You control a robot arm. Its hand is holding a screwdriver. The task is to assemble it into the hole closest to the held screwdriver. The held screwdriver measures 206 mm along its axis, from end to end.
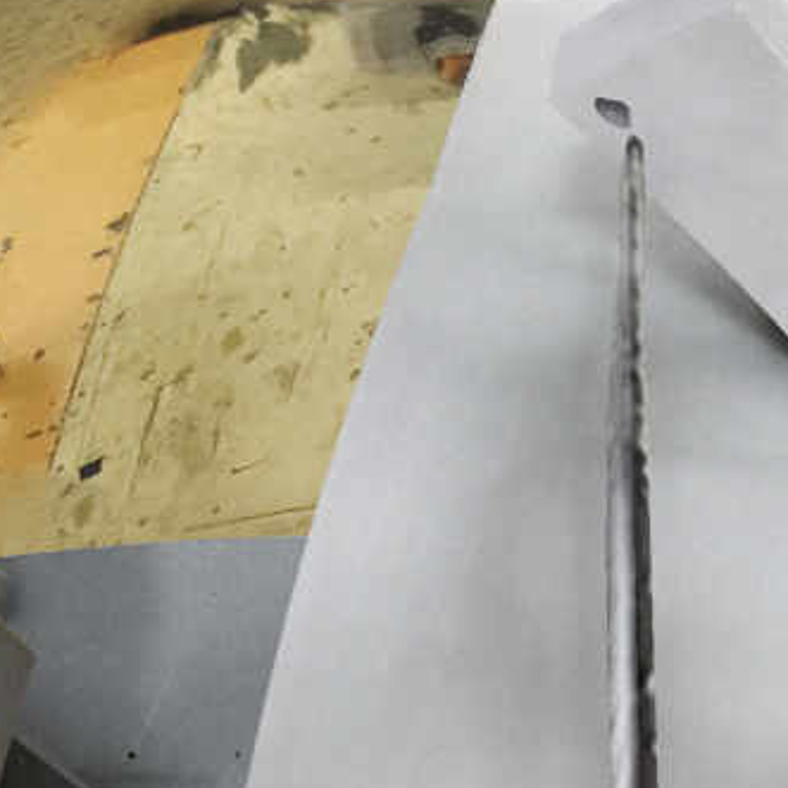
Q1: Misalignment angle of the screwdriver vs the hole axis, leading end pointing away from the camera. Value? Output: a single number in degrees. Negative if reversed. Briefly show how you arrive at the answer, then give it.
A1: If it were straight, the screwdriver would be seen about 34° from end-on
It's seen about 37° from end-on
Its back end leans 37 - 34 = 3° further from the camera, so its leading end points nearer to the camera
Final answer: -3
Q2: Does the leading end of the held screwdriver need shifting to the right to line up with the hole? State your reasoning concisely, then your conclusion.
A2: Leading end at [635, 138], hole at [614, 111]
Gap along the axis ≈ 8.7 mm
Pushed straight in, it lands at [636, 111]
Its miss has a component of 21.9 px to the right
Scale that way ≈ 6.66 px/mm
Offset = 21.9 / 6.66 = 3.3 mm
Final answer: No
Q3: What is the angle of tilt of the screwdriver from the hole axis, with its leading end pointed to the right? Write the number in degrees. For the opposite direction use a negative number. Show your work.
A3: Leading end at [635, 138]
50 mm back along its center line: [629, 357]
If it were straight, that would be at [621, 344]
The difference has a component of 8.2 px to the right
At about 8.11 px/mm, that's 8.2 / 8.11 = 1.0 mm
Its back end leans asin(1.0 / 50) = 1° that way, so its leading end points to the left
Final answer: -1
